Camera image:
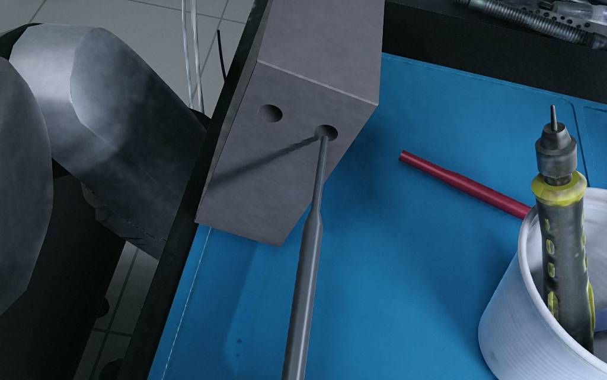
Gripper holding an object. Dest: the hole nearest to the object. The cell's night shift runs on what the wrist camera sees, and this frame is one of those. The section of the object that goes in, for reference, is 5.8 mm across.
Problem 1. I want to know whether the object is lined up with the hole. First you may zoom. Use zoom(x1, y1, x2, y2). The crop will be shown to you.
zoom(270, 110, 370, 210)
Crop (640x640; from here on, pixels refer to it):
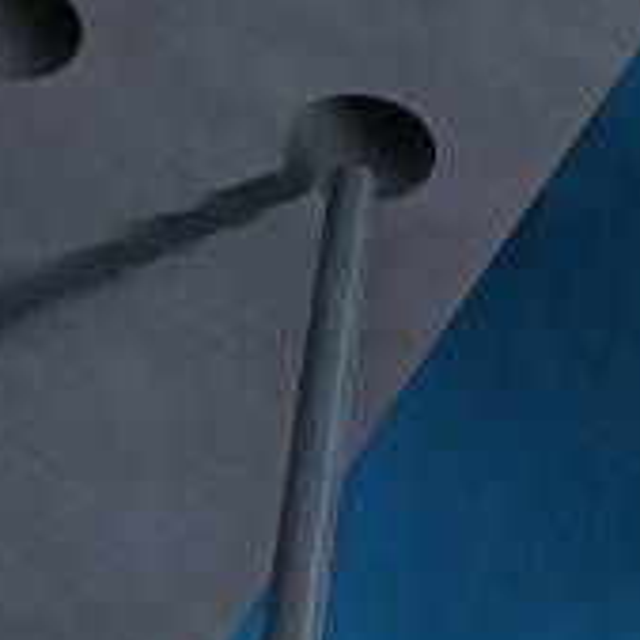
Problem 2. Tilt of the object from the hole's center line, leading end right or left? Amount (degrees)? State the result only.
0°
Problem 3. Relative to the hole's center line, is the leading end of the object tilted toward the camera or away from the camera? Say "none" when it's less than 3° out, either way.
toward
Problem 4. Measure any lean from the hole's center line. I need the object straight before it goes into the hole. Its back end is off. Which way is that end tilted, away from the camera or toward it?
Away from the camera.
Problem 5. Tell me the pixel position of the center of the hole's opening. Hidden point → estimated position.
(359, 149)
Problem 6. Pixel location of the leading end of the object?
(353, 179)
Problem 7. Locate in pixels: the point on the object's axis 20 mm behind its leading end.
(309, 506)
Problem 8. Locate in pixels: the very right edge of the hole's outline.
(436, 159)
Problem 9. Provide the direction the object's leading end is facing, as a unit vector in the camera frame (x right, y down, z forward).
[0.13, -0.83, 0.54]
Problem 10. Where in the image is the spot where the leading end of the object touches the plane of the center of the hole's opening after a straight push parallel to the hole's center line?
(357, 152)
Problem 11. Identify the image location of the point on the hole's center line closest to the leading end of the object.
(355, 176)
